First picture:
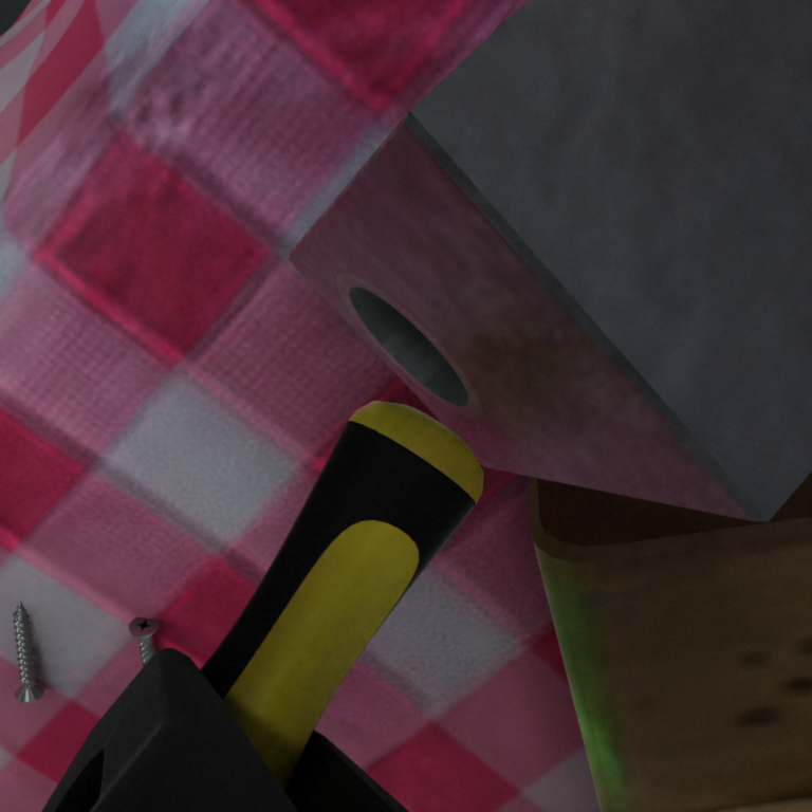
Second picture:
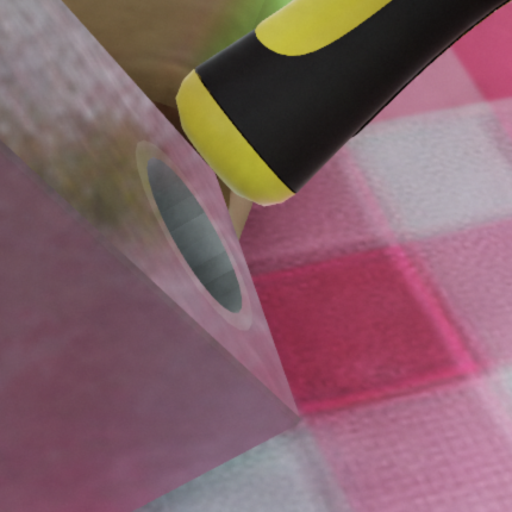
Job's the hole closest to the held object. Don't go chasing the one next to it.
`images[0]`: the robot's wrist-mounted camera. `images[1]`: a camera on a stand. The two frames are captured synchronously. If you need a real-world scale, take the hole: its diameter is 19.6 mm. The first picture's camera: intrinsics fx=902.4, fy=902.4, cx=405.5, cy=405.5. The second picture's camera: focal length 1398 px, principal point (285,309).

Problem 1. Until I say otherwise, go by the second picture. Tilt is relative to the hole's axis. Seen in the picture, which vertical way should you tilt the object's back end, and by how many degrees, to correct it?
Down, 9°
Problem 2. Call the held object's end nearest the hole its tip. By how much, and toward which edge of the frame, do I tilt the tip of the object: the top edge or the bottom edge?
9° toward the top edge
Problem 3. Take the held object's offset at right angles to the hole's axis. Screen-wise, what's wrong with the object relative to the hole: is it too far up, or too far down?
It's too far up on the screen.
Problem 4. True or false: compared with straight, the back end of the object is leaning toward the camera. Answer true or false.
false
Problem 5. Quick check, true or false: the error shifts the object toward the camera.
False
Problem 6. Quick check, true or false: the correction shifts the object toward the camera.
True
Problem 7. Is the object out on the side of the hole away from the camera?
Yes
